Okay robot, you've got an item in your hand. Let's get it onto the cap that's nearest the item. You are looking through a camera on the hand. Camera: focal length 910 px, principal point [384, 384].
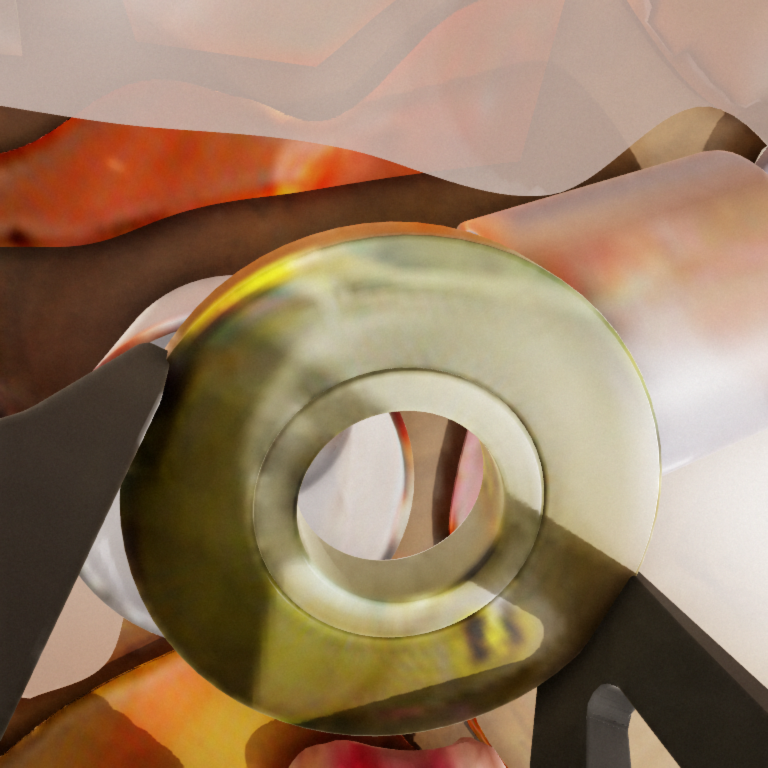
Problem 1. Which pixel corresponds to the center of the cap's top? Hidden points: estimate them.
[236, 490]

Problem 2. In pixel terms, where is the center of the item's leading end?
[388, 472]

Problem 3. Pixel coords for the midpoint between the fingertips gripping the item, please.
[377, 499]

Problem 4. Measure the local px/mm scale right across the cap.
8.4

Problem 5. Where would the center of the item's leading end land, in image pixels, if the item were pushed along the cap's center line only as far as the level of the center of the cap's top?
[380, 453]

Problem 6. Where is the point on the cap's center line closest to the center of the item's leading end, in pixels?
[236, 512]

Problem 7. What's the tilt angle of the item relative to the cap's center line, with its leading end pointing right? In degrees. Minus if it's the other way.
1

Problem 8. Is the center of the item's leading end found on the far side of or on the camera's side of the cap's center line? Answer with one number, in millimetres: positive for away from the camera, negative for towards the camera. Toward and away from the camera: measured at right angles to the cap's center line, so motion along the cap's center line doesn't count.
-1.1

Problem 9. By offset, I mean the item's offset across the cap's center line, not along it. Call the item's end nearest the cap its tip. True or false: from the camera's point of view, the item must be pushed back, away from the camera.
True

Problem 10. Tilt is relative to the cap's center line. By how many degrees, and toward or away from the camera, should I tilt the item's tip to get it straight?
2 degrees, away from the camera.

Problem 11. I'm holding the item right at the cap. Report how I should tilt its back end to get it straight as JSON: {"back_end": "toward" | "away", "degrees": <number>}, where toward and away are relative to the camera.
{"back_end": "toward", "degrees": 2}

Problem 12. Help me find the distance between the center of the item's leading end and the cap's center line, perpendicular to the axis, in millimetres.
17.9
